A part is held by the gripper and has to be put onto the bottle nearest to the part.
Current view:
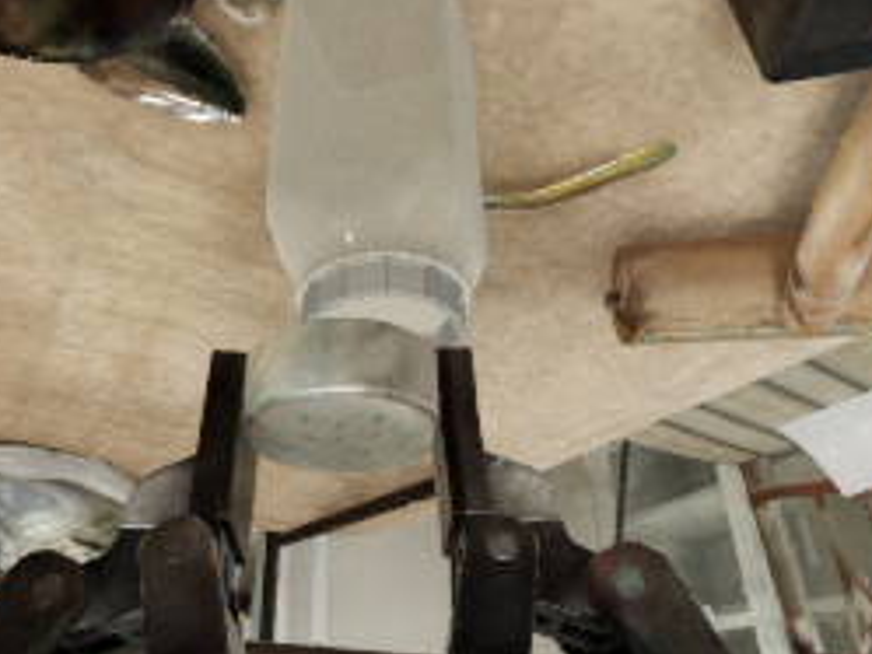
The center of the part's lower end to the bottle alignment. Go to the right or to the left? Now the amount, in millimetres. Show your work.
Leading end at (342, 370), bottle at (383, 338)
Gap along the axis ≈ 7.9 mm
Pushed straight on, it lands at (343, 337)
Its miss has a component of 40.1 px to the left
Scale that way ≈ 4.69 px/mm
Offset = 40.1 / 4.69 = 8.6 mm
Answer: 8.6 mm right
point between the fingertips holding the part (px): (343, 369)
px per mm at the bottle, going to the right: 4.7
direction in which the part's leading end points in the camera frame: [-0.02, -0.88, 0.47]
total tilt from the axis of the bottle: 2°
